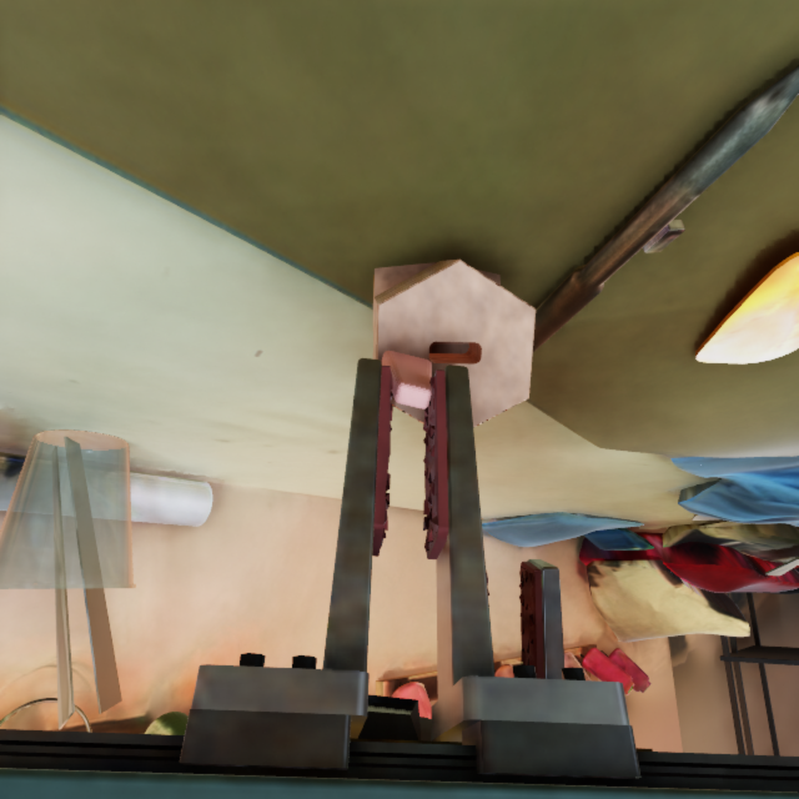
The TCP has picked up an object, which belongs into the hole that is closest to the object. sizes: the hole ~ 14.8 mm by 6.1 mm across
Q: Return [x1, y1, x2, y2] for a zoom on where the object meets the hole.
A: [280, 240, 530, 490]
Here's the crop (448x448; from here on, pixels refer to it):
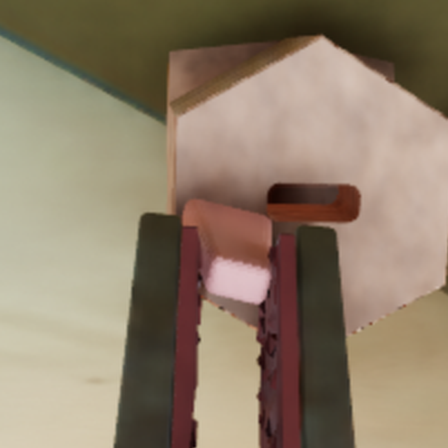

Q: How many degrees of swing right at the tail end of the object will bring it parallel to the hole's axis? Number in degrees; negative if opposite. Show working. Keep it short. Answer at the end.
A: Leading end at [226, 220]
30 mm back along its center line: [236, 274]
If it were straight, that would be at [243, 256]
The difference has a component of 6.1 px left
At about 7.78 px/mm, that's 6.1 / 7.78 = 0.8 mm
Its tail end leans asin(0.8 / 30) = 2° that way, so its leading end points right
Answer: 2

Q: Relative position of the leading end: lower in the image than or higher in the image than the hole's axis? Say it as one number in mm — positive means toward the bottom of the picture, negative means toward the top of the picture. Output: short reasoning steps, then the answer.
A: Leading end at [226, 220], hole at [313, 203]
Gap along the axis ≈ 2.2 mm
Pushed straight in, it lands at [225, 218]
Its miss has a component of 14.5 px toward the bottom of the picture
Scale that way ≈ 6.35 px/mm
Offset = 14.5 / 6.35 = 2.3 mm
Answer: 2.3

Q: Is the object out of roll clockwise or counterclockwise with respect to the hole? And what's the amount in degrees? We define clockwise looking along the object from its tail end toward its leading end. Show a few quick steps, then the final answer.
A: Across its leading end, its midline runs from [183, 209] to [269, 230]
Matched to the hole, that would run from [182, 219] to [270, 221]
So it's rolled about 13° clockwise
Answer: 13 deg clockwise

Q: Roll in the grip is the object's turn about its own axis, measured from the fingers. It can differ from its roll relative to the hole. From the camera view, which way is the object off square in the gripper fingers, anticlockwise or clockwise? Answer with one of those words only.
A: clockwise

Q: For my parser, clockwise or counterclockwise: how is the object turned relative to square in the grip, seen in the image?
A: clockwise

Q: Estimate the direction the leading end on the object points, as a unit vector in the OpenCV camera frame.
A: [-0.03, -0.29, 0.96]

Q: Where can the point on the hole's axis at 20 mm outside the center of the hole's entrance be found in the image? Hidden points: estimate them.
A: [335, 222]

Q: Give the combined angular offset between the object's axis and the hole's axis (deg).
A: 5
